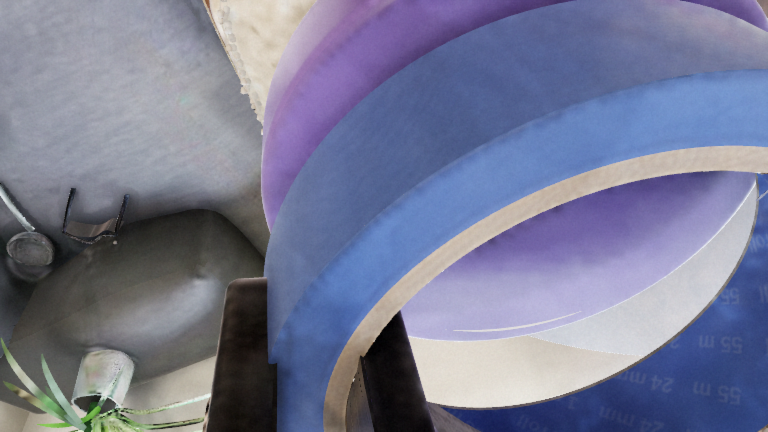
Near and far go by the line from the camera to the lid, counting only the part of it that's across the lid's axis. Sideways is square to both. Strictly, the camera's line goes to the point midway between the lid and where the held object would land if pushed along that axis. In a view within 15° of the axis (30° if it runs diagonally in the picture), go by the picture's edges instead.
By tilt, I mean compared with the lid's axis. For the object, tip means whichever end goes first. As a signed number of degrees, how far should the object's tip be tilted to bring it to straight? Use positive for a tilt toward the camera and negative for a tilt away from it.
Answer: +5°
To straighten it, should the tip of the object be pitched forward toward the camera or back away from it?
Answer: The tip should be pitched forward toward the camera.
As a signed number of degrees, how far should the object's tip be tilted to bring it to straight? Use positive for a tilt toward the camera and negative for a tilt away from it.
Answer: +5°
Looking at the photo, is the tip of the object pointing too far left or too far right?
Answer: It's pointing too far left.
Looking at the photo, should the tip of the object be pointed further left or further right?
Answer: It should be pointed further right.
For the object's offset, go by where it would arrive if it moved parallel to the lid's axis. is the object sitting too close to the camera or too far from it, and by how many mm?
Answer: too far from the camera, 8.3 mm
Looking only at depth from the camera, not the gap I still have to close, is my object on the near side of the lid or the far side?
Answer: It's on the far side.
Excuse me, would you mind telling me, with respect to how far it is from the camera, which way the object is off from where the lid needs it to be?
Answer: Too far from the camera
